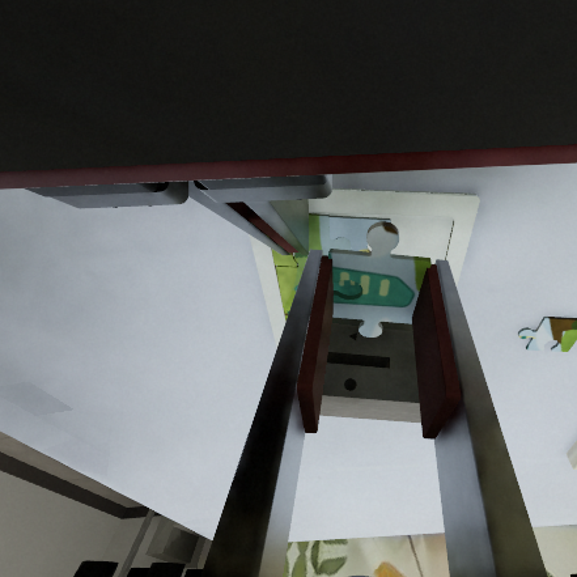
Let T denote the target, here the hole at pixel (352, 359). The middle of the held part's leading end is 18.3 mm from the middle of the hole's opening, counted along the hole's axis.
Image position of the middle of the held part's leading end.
(369, 335)
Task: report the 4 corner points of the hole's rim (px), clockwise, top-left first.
(314, 350), (389, 357), (389, 368), (313, 361)
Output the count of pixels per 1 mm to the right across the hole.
2.4
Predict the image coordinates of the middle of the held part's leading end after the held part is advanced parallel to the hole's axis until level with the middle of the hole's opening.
(364, 356)
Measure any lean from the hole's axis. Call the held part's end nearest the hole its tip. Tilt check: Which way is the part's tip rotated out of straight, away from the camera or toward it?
The tip is rotated 5.2° toward the camera.
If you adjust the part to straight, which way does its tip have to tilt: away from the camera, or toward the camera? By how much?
Away from the camera, 5.2 degrees
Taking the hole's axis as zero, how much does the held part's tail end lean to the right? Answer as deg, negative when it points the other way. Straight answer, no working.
-3.5
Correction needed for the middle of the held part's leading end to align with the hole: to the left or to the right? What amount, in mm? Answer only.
4.6 mm left
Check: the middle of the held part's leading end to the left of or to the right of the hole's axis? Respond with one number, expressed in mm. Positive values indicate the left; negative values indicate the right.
-4.6
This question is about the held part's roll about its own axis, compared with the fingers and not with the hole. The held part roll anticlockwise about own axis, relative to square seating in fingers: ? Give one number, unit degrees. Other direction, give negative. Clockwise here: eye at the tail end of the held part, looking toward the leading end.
-1.3
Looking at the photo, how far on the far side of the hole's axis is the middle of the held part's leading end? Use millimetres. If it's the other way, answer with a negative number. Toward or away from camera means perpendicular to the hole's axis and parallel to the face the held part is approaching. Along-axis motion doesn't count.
2.5
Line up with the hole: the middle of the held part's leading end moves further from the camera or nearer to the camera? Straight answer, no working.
Nearer
